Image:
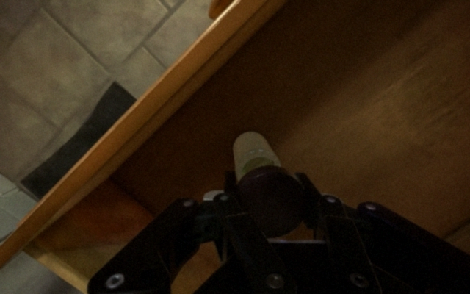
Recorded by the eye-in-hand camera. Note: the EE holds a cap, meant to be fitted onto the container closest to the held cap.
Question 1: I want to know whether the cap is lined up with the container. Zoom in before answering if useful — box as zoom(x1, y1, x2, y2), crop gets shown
zoom(190, 120, 330, 260)
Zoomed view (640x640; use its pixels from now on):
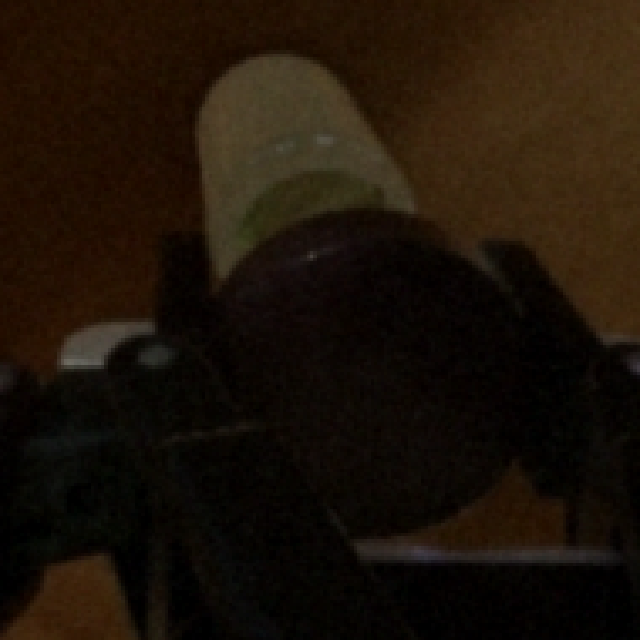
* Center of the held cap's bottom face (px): x=357, y=354
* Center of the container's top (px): x=321, y=256
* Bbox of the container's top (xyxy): [219, 158, 423, 349]
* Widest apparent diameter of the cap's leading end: 316 px
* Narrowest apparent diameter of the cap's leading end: 282 px
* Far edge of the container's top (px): x=352, y=344
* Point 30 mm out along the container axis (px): x=346, y=328
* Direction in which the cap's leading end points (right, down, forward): [-0.03, -0.26, 0.96]
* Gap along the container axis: 51 mm
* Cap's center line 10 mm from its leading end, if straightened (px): x=369, y=391
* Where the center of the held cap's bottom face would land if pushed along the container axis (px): x=311, y=223
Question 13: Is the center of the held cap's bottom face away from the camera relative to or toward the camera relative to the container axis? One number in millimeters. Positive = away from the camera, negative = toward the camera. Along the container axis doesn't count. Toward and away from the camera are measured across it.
-7
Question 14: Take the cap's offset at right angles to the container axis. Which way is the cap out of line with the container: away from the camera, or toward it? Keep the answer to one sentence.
It is out of line toward the camera.
